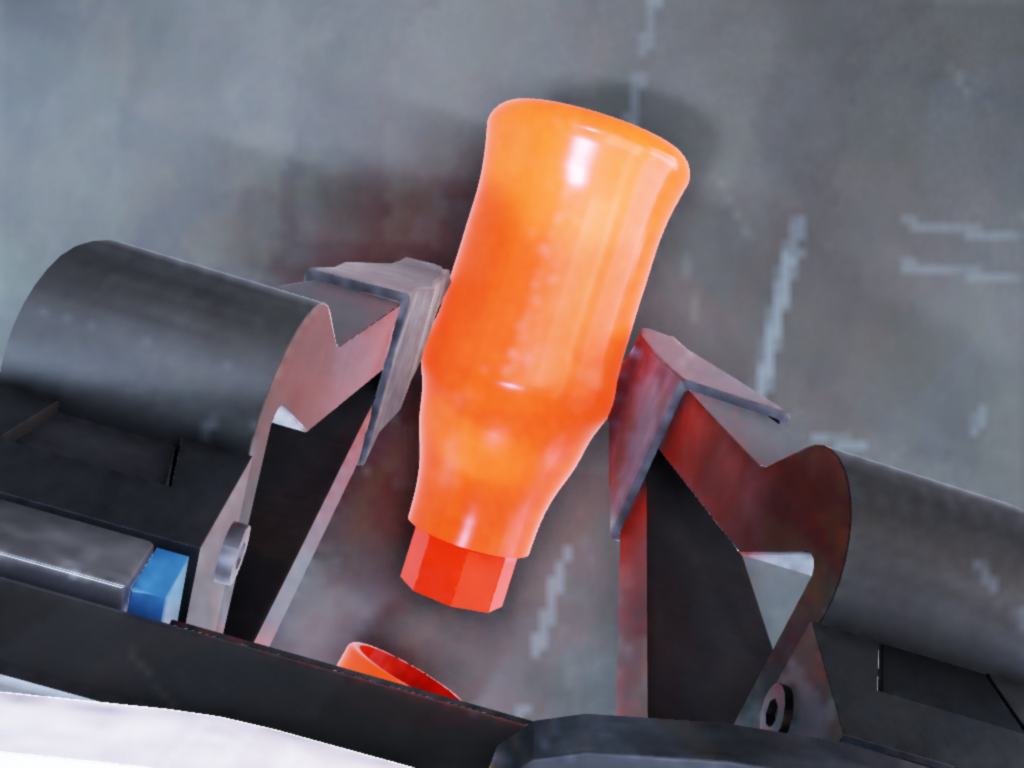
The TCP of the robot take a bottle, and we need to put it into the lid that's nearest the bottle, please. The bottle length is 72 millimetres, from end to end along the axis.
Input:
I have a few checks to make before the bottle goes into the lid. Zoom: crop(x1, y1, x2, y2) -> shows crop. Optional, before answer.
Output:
crop(250, 220, 770, 740)
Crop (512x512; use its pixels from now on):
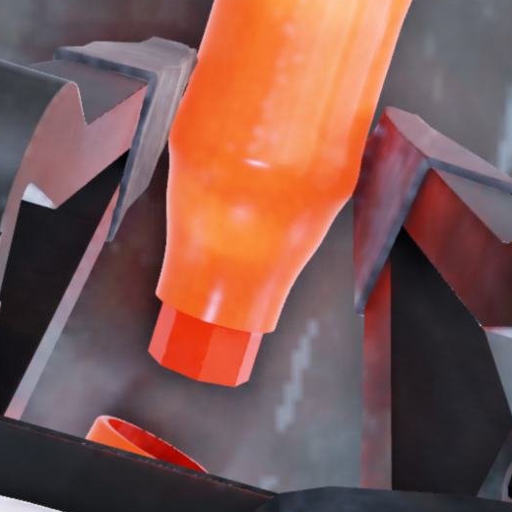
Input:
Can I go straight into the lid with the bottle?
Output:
Not yet. Swing the bottle's back end 12° to the right and 12° away from the viewer, pivoting on its leading end. Shift the bottle 1 mm to the right and 1 mm toward the viewer. Then push it straight in.
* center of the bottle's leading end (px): (198, 366)
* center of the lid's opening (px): (158, 448)
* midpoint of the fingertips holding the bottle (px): (273, 114)
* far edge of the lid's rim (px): (162, 440)
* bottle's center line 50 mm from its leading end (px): (296, 50)
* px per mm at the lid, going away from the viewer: 1.0
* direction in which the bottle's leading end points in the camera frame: [-0.30, 0.95, 0.07]
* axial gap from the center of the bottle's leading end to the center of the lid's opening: 13 mm
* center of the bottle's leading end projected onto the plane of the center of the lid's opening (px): (153, 444)
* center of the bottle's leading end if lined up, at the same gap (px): (202, 369)
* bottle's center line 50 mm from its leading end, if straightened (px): (355, 85)
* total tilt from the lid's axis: 17°
